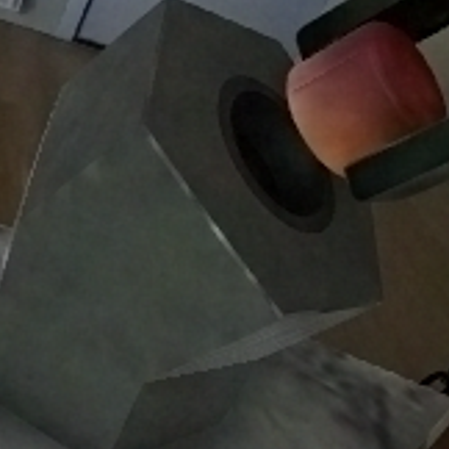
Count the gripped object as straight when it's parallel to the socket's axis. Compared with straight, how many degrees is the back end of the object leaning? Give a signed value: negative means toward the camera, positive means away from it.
-5°
